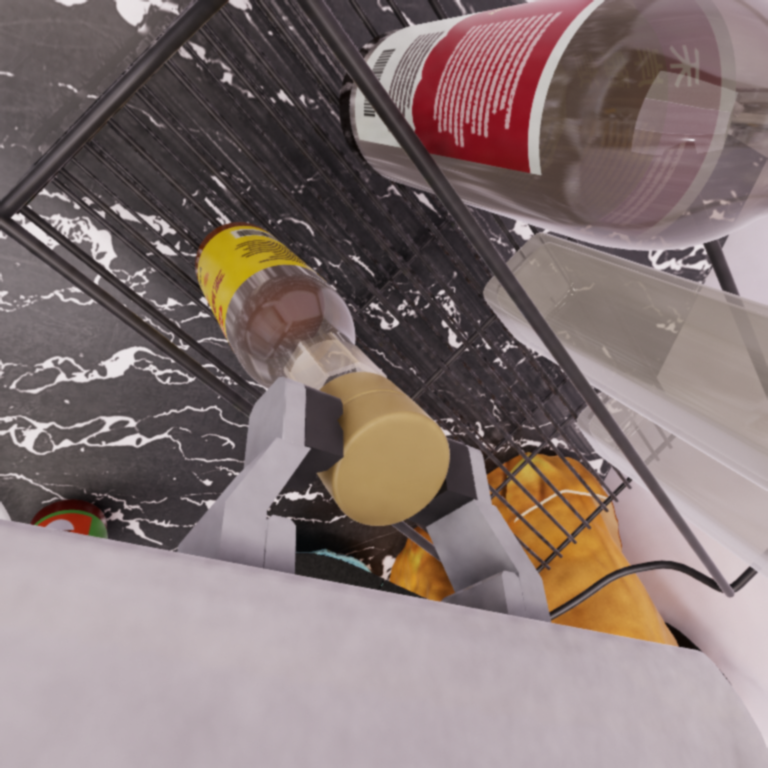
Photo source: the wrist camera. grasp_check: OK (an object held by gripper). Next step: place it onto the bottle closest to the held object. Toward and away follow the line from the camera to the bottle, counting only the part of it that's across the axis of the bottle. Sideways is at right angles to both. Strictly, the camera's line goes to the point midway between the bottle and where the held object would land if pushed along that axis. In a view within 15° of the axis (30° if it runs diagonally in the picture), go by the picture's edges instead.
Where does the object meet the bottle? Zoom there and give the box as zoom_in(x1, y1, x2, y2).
zoom_in(260, 320, 490, 550)
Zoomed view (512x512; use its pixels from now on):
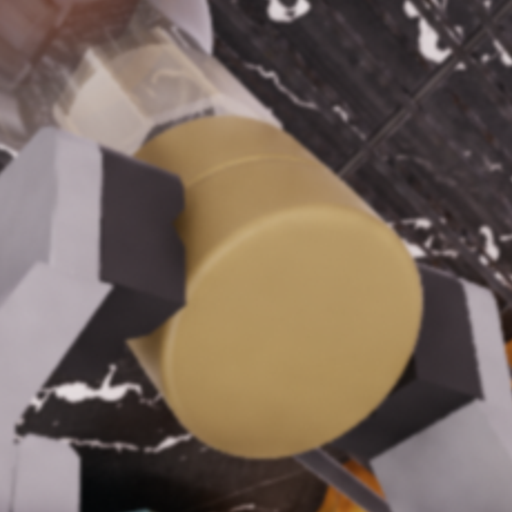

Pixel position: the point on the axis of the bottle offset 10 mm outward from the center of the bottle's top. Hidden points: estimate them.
(231,228)

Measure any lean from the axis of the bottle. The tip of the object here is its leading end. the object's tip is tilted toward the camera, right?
no

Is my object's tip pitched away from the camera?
Yes.

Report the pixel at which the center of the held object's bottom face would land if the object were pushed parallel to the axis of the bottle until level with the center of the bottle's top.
(200,220)

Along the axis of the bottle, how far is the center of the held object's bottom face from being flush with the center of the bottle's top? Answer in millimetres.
2.8 mm

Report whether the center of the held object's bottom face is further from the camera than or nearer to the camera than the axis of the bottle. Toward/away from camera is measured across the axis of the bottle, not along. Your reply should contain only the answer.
Further

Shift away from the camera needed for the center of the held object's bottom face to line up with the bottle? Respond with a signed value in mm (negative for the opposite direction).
-3.6

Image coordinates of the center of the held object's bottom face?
(209,231)

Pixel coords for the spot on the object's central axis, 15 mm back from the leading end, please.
(257,289)

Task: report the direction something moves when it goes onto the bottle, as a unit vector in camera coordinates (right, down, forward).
[-0.39, -0.41, 0.83]

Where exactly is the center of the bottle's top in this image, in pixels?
(200,188)

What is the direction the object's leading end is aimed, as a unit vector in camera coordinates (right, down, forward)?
[-0.39, -0.36, 0.85]
